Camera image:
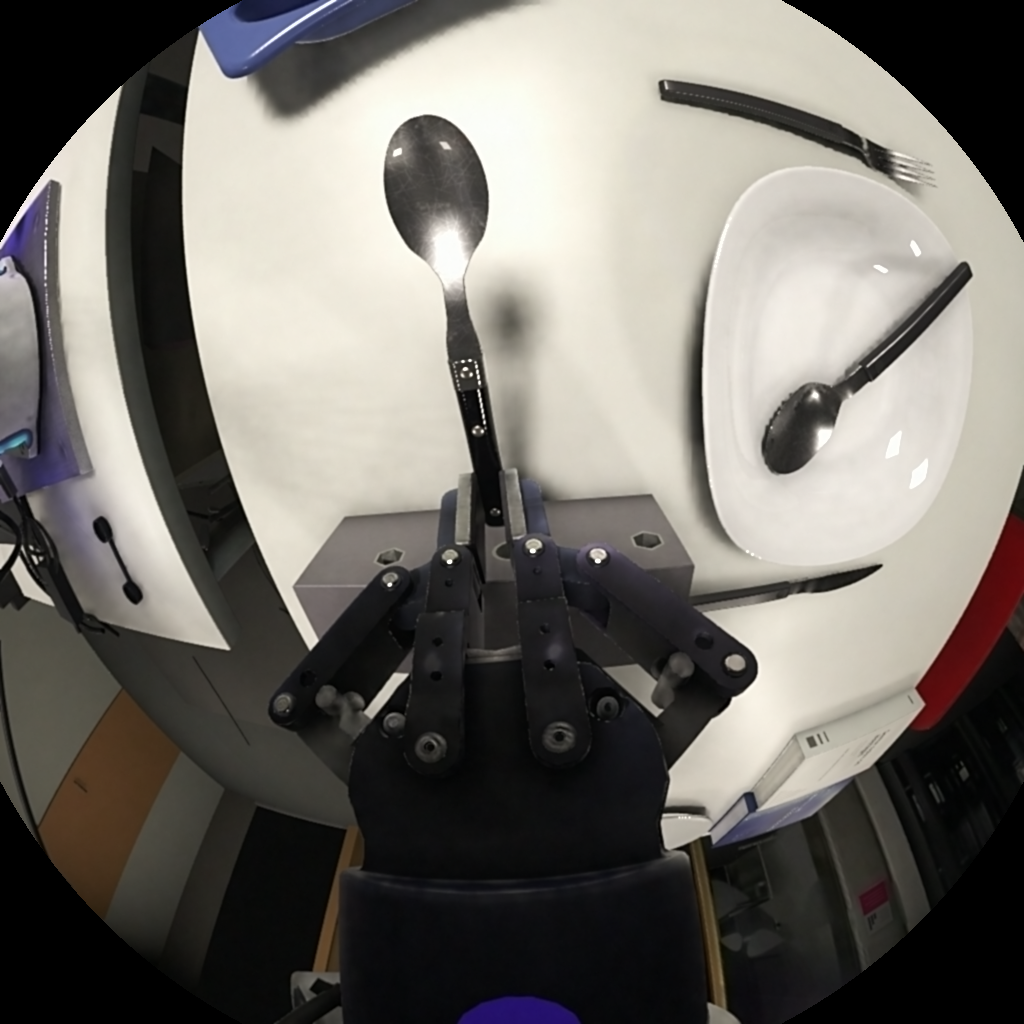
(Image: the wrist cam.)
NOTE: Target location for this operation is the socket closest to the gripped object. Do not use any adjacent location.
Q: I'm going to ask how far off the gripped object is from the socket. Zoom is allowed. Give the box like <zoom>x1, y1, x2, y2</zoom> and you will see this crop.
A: <zoom>390, 410, 570, 590</zoom>
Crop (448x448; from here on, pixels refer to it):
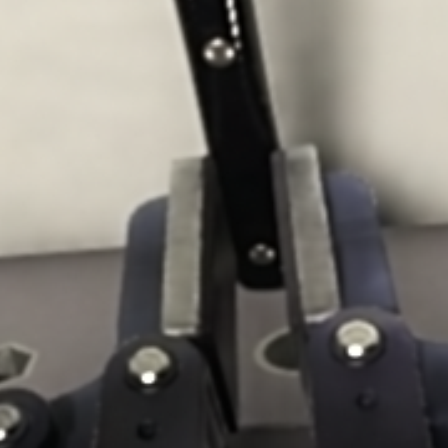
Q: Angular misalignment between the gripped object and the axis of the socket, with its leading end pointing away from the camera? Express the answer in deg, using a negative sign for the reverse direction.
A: 19
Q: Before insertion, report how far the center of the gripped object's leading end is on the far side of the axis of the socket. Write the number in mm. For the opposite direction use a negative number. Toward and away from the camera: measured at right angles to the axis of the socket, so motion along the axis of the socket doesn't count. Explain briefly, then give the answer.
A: Leading end at (272, 285), socket at (312, 348)
Gap along the axis ≈ 11.6 mm
Pushed straight in, it lands at (279, 341)
Its miss has a component of 11.0 px further from the camera
Scale that way ≈ 3.06 px/mm
Offset = 11.0 / 3.06 = 3.6 mm
So: 3.6
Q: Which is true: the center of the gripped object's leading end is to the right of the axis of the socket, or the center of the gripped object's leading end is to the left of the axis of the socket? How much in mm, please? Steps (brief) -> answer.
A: Leading end at (272, 285), socket at (312, 348)
Gap along the axis ≈ 11.6 mm
Pushed straight in, it lands at (279, 341)
Its miss has a component of 31.6 px to the left
Scale that way ≈ 5.64 px/mm
Offset = 31.6 / 5.64 = 5.6 mm
So: 5.6 mm left
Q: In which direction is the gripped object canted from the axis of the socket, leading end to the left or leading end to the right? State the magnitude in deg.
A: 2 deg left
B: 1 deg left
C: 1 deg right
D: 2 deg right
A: D
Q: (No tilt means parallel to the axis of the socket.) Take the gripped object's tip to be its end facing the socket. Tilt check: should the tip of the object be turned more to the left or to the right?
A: left
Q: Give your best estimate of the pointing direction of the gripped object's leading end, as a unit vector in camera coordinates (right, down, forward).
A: [0.11, 0.68, 0.72]
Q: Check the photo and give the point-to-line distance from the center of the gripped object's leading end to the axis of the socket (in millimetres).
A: 6.7
